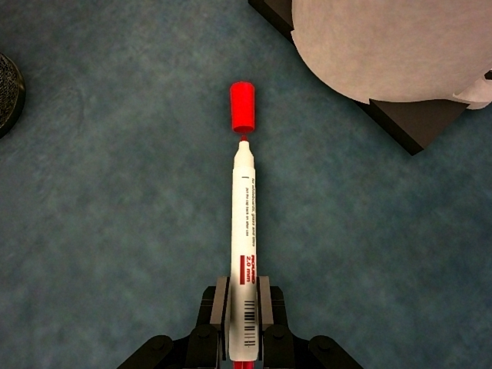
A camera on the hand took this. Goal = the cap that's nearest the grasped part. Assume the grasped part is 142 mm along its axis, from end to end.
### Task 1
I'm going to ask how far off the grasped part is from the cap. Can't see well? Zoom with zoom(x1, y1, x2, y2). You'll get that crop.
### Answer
zoom(200, 90, 300, 190)
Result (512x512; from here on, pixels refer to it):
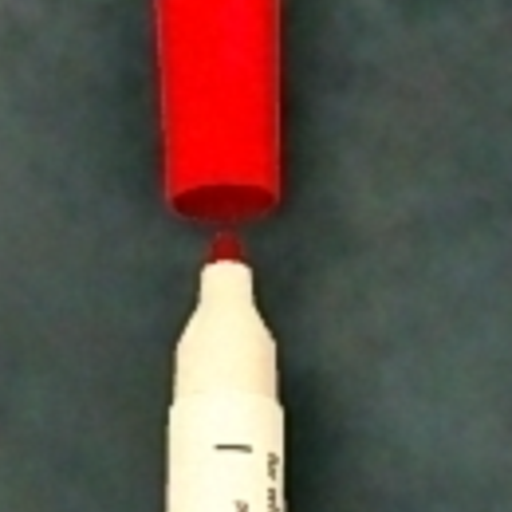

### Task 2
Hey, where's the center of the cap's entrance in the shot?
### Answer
(224, 202)

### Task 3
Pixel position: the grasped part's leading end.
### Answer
(226, 234)

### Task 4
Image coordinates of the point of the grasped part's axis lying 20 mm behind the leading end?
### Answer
(226, 369)

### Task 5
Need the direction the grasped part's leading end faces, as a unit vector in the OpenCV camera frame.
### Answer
[0.00, -0.93, 0.38]

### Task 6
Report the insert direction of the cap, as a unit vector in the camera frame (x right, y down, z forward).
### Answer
[-0.03, -0.98, 0.19]

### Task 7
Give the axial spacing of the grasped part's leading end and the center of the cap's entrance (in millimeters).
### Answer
6.5

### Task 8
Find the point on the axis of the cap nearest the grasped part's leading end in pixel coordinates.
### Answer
(225, 247)

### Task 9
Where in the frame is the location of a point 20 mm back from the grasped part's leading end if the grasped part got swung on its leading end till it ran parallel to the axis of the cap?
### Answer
(231, 379)

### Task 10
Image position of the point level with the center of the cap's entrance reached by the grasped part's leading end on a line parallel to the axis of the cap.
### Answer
(225, 188)

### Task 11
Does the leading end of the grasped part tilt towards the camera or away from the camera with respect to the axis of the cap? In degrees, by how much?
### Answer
11 deg away

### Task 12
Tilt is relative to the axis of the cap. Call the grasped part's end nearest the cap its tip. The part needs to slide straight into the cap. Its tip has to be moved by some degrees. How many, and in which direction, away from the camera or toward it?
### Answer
11 degrees, toward the camera.

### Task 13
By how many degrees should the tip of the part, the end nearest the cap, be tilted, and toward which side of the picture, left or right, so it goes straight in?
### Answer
2° to the left

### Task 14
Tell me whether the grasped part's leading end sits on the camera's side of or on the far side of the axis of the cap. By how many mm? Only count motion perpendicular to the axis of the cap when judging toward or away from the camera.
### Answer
5.4 mm to the camera's side

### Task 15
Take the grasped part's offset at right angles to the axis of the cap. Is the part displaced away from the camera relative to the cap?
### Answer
No

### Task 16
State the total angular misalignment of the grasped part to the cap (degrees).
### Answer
11
